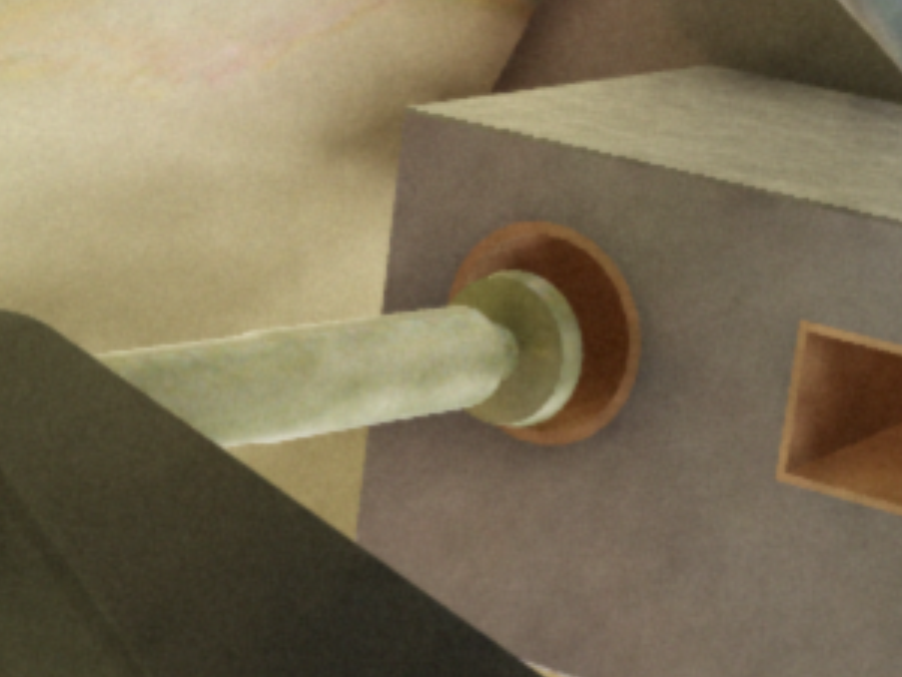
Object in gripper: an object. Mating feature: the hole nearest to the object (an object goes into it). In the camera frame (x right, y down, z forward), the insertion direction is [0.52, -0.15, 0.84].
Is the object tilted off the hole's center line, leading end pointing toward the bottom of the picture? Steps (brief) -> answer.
Leading end at (529, 346)
30 mm back along its center line: (265, 386)
If it were straight, that would be at (271, 420)
The difference has a component of 34.7 px toward the top of the picture
At about 16.68 px/mm, that's 34.7 / 16.68 = 2.1 mm
Its tail end leans asin(2.1 / 30) = 4° that way, so its leading end points toward the bottom of the picture
So: Yes
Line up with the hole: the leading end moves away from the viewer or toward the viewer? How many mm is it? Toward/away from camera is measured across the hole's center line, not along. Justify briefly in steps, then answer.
Leading end at (529, 346), hole at (541, 333)
Gap along the axis ≈ 5.3 mm
Pushed straight in, it lands at (567, 335)
Its miss has a component of 25.0 px toward the viewer
Scale that way ≈ 11.99 px/mm
Offset = 25.0 / 11.99 = 2.1 mm
So: Away, 2.1 mm
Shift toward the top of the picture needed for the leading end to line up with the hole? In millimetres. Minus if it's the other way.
0.6
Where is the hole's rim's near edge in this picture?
(625, 309)
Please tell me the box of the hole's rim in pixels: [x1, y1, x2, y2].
[456, 233, 629, 432]
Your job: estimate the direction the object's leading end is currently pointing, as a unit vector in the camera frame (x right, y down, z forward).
[0.53, -0.09, 0.84]
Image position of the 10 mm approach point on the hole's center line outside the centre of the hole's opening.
(466, 355)
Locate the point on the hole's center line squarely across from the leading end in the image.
(502, 344)
